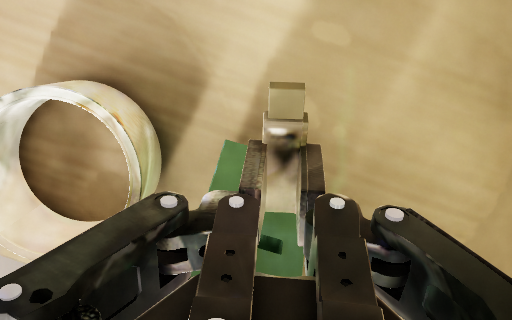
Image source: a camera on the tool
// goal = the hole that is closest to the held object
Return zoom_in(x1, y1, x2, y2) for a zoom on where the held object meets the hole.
zoom_in(220, 100, 410, 290)
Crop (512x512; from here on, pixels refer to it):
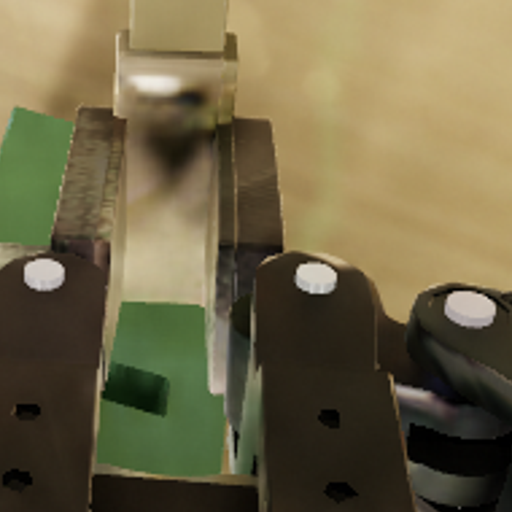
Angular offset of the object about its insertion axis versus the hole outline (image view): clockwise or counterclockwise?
counterclockwise
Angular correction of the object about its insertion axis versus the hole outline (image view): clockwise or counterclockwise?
clockwise
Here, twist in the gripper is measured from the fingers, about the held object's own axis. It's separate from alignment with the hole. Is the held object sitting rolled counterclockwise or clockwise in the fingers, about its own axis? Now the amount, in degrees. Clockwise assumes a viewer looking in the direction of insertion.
counterclockwise, 2°
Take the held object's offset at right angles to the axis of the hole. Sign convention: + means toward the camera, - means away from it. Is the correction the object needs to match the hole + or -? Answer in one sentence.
The correction is +.
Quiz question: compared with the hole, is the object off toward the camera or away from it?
Away from it
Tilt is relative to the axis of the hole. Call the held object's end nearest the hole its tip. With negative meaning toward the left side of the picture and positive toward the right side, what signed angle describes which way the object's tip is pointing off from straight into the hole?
+12°
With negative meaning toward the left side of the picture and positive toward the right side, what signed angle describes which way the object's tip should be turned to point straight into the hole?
-12°
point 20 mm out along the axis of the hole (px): (151, 293)
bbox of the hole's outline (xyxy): [60, 349, 170, 417]
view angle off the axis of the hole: 44°
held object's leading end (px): (161, 289)
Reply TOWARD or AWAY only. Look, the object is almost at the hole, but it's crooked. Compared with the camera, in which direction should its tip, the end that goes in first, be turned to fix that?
TOWARD
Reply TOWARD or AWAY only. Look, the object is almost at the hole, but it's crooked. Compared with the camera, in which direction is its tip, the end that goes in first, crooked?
AWAY
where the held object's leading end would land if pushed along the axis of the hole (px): (126, 377)
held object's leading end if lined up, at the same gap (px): (150, 294)
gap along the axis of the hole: 19.7 mm
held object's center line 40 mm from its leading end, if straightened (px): (245, 74)
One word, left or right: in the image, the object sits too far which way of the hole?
right
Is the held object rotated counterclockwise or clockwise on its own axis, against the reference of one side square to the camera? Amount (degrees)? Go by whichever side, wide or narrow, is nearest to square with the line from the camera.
counterclockwise, 3°
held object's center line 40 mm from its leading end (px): (175, 67)
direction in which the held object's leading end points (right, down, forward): [-0.02, 0.77, 0.64]
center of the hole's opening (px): (116, 382)
